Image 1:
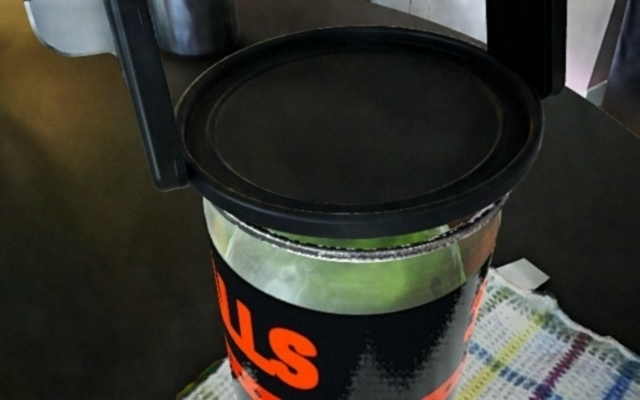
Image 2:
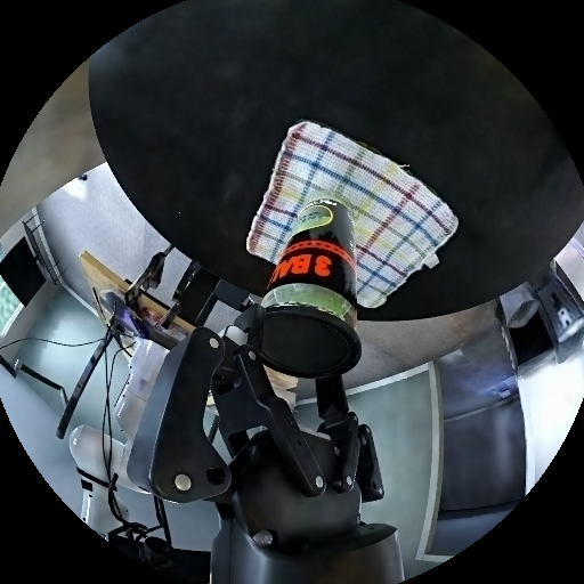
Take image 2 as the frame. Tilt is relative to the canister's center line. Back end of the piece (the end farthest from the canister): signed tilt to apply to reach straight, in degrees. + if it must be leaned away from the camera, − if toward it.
4°
